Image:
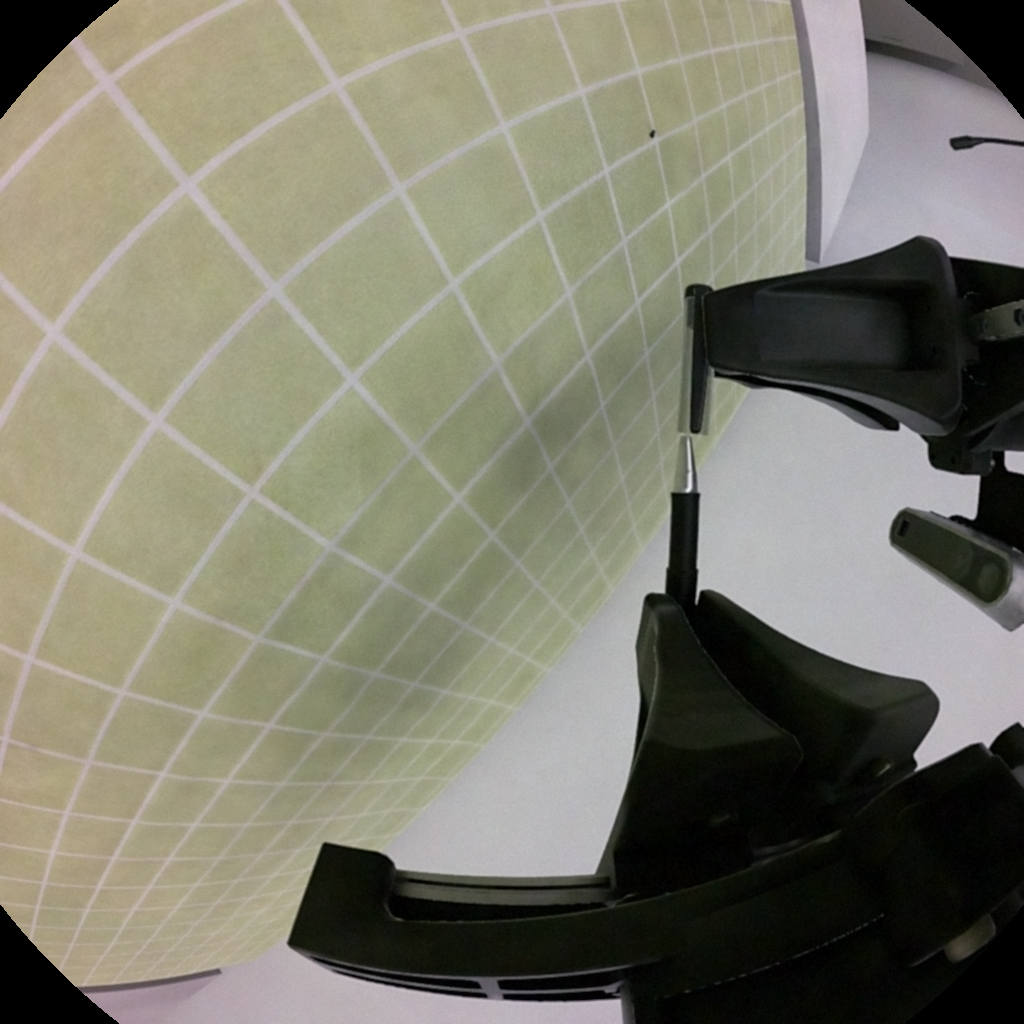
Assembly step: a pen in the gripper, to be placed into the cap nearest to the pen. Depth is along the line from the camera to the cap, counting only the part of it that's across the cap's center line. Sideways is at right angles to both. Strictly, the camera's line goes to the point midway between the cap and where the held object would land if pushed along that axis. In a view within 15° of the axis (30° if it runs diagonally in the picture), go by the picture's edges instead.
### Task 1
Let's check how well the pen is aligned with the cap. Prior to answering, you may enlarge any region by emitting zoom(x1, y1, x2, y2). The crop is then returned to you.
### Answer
zoom(620, 410, 750, 540)
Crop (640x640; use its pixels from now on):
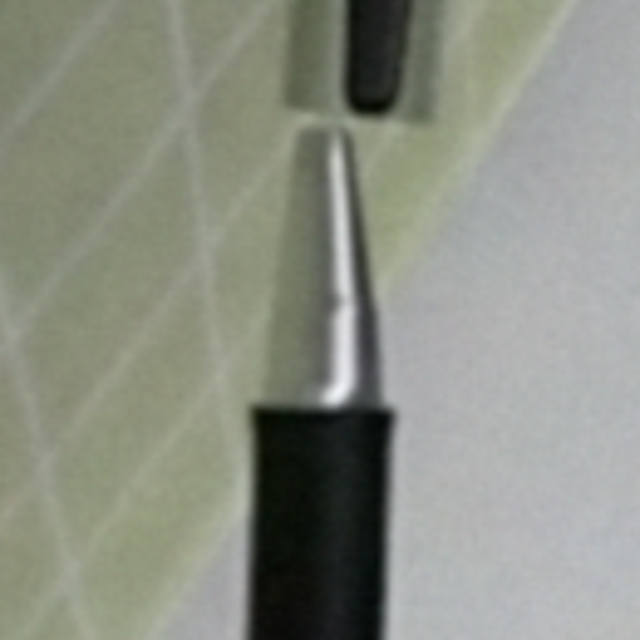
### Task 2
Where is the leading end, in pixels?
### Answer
(323, 128)
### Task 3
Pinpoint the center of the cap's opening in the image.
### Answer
(357, 117)
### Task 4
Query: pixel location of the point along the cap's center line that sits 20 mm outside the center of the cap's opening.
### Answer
(320, 451)
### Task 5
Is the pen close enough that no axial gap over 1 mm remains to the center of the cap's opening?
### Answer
Yes
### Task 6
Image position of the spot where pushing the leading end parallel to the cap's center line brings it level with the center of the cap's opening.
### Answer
(324, 114)
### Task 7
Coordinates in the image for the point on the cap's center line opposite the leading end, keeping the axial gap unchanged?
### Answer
(356, 129)
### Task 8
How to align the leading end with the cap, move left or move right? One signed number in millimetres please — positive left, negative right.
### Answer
-2
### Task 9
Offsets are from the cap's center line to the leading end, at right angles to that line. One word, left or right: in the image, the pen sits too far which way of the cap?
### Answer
left
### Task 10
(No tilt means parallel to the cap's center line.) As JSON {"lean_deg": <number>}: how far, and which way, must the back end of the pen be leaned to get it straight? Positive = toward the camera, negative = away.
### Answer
{"lean_deg": -6}
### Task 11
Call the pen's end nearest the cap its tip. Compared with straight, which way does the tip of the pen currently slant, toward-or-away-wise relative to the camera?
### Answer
Away from the camera
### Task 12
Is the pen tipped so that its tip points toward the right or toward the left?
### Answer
Its tip points toward the left.
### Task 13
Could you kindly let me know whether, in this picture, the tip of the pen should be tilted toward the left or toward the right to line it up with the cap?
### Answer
The tip should be tilted toward the right.
